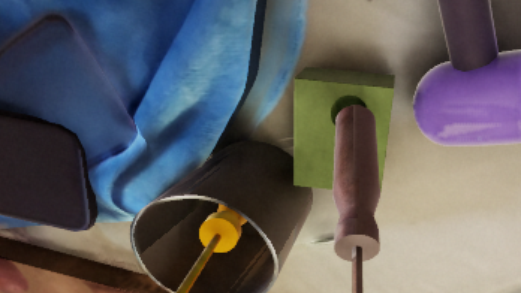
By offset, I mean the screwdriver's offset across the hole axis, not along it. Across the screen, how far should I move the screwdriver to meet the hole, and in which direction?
3.6 mm to the left
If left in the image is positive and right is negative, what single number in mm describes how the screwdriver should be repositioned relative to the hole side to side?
+3.6 mm
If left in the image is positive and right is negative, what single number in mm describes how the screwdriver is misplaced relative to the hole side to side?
-3.6 mm
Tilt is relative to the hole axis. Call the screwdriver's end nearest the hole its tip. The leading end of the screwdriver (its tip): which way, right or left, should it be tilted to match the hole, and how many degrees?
Right, 10.6°
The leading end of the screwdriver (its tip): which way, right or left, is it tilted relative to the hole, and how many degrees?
Left, 10.6°
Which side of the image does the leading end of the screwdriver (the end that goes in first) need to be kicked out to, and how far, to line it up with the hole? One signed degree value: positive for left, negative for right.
-10.6°
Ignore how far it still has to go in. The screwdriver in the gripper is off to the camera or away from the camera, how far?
To the camera, 3.3 mm.
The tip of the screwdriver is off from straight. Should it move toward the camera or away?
away
